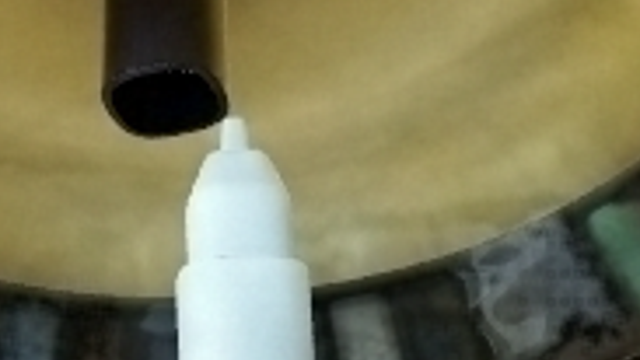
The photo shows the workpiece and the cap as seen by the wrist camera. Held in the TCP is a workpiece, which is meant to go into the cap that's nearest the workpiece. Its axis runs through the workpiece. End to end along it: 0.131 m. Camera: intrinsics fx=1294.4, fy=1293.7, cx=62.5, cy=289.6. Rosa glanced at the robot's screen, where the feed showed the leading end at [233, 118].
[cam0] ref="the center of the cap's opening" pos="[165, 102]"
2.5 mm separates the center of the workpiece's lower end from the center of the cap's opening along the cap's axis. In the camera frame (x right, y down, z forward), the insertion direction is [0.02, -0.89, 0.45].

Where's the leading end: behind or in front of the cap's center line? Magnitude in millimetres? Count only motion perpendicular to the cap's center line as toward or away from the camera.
Behind, 1.3 mm
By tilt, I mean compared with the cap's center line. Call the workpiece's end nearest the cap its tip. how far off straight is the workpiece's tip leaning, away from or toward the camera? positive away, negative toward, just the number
-7°
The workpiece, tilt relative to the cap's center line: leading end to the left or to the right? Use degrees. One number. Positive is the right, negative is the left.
0
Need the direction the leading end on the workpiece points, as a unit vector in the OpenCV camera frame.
[0.00, -0.94, 0.34]
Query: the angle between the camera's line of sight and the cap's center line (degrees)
55°
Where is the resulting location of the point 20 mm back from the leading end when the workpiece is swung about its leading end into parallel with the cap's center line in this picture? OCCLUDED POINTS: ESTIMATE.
[239, 237]
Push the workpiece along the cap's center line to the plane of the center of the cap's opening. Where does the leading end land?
[232, 104]
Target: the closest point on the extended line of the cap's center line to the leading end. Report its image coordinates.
[165, 116]
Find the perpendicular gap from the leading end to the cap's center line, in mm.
9.9 mm
